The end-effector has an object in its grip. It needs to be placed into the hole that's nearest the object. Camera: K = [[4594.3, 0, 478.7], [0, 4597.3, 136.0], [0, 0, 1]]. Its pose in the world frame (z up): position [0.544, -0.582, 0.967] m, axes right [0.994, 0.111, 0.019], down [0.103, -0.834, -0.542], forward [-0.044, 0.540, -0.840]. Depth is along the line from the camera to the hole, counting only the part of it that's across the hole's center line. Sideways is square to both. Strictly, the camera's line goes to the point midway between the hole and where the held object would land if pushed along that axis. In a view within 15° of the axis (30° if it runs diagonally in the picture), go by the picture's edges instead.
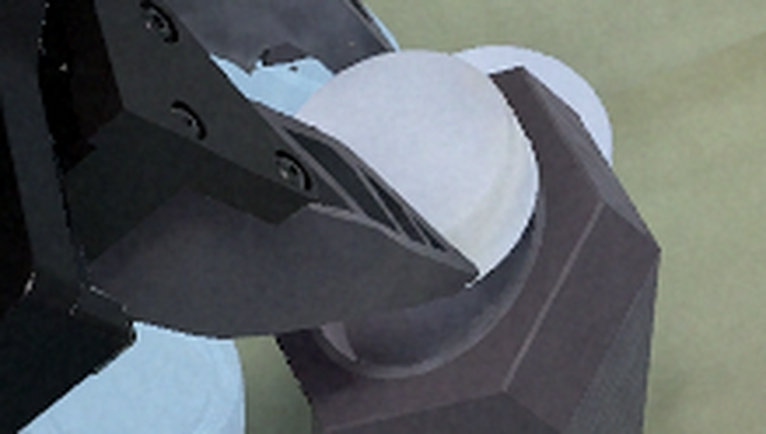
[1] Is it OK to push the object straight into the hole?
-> Not yet. Swing the object's back end 13.2° toward the bottom of the picture and 7.2° away from the viewer, pivoting on its leading end. Shift the object 4.4 mm toward the bottom of the picture. Then slide it straight in.
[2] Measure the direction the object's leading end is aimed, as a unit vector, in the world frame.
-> [0.32, 0.00, -0.95]
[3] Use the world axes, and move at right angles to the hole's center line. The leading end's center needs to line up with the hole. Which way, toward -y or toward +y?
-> -y
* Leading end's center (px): (419, 201)
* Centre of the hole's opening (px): (421, 245)
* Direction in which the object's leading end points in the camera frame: [0.30, 0.55, 0.78]
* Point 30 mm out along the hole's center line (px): (293, 145)
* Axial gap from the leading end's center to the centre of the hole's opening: 5.0 mm
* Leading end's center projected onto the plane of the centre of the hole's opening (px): (440, 217)
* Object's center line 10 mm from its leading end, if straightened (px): (377, 168)
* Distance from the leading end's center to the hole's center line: 4.4 mm
